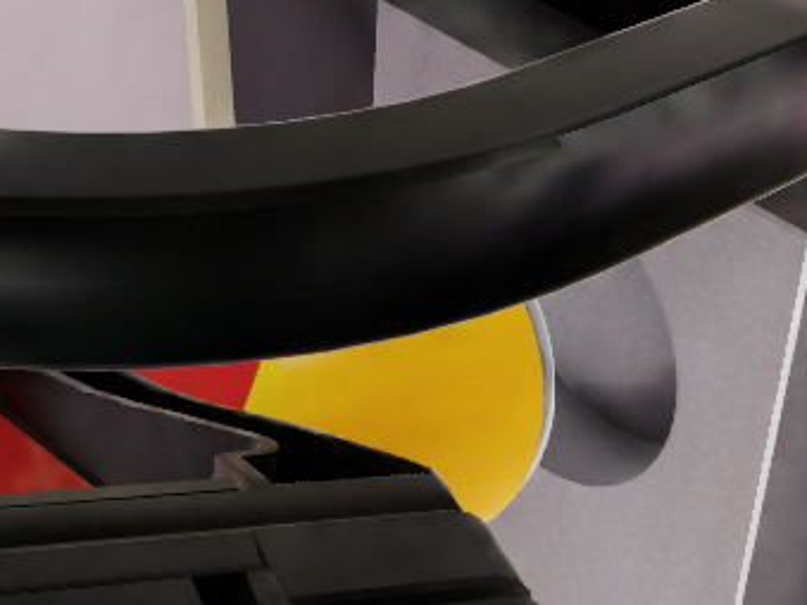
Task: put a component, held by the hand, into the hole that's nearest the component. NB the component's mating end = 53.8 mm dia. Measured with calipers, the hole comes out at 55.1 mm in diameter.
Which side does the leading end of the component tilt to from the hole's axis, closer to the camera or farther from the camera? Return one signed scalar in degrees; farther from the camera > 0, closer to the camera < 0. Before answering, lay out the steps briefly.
If it were straight, the component would be seen about 56° from end-on
It's seen about 46° from end-on
Its back end leans 56 - 46 = 10° closer to the camera, so its leading end points farther from the camera
=> 10
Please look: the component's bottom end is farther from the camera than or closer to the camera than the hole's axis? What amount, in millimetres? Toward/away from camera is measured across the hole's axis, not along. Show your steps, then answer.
Leading end at (429, 350), hole at (549, 329)
Gap along the axis ≈ 29.4 mm
Pushed straight in, it lands at (568, 285)
Its miss has a component of 36.1 px closer to the camera
Scale that way ≈ 3.89 px/mm
Offset = 36.1 / 3.89 = 9.3 mm
=> Closer, 9.3 mm
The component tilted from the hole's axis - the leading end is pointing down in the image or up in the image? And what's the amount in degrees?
Down, 4°
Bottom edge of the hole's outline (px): (622, 483)
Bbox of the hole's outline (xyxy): [436, 168, 676, 487]
